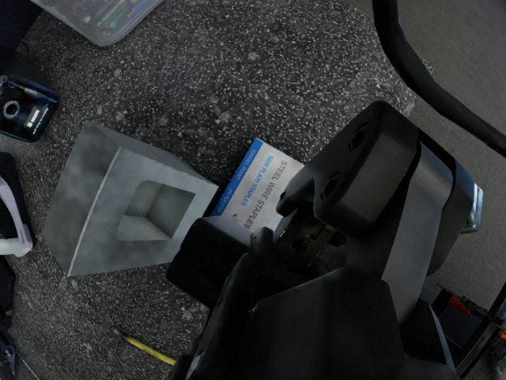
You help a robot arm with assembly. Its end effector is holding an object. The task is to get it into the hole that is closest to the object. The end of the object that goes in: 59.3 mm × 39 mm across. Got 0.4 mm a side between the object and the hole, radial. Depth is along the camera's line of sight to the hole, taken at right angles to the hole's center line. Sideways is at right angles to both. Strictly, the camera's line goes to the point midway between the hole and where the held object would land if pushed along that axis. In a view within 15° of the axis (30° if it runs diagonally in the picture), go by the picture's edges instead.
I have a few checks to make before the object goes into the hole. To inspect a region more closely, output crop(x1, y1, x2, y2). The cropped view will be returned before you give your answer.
crop(70, 90, 290, 310)
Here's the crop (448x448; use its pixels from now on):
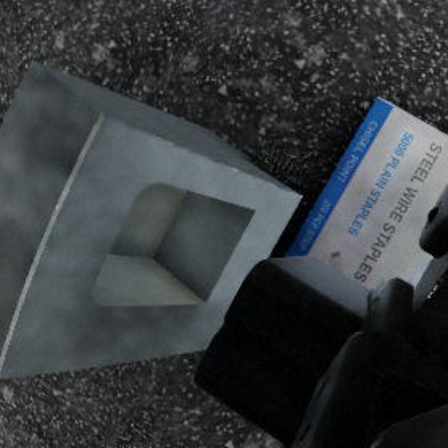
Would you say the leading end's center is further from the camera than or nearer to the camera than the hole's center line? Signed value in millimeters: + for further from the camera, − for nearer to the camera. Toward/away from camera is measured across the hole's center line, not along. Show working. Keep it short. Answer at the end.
Leading end at (255, 311), hole at (179, 252)
Gap along the axis ≈ 29.4 mm
Pushed straight in, it lands at (187, 258)
Its miss has a component of 9.8 px further from the camera
Scale that way ≈ 1.71 px/mm
Offset = 9.8 / 1.71 = 5.7 mm
=> +5.7
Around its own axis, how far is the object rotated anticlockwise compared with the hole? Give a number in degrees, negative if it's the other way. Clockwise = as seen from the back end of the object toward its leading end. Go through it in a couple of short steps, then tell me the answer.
Across its leading end, its midline runs from (225, 363) to (286, 254)
Matched to the hole, that would run from (226, 363) to (286, 254)
So it's rolled about 2° clockwise
=> -2
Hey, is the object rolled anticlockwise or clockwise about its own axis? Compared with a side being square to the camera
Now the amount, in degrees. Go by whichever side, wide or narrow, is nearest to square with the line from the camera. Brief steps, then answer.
Across its leading end, its midline runs from (225, 363) to (286, 254)
Square to the camera, that would run from (219, 365) to (290, 256)
So it's rolled about 17° anticlockwise
=> 17 deg anticlockwise
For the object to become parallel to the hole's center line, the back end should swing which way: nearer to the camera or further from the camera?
nearer
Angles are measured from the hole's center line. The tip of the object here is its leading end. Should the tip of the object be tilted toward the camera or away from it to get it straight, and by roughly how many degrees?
Away from the camera, 10°
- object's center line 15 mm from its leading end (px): (297, 338)
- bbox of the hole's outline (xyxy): [84, 177, 256, 306]
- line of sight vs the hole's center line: 57 deg
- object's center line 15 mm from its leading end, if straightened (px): (294, 340)
